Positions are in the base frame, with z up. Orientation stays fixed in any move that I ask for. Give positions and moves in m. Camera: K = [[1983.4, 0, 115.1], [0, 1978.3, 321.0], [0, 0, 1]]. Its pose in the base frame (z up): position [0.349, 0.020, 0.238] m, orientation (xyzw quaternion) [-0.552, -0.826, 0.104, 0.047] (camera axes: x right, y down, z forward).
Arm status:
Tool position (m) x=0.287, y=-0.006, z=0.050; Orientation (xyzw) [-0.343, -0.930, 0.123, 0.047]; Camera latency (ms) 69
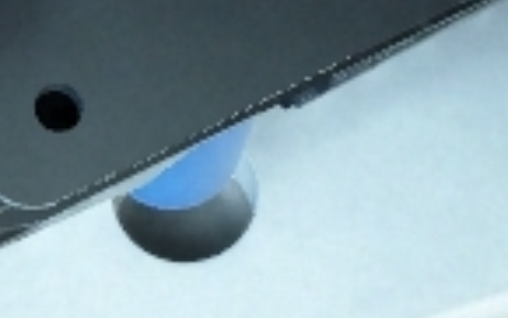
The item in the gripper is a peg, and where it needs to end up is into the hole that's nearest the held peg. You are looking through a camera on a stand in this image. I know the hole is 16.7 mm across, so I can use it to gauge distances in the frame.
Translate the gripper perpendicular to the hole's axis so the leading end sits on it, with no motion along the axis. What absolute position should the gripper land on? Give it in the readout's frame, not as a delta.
x=0.290, y=-0.003, z=0.050
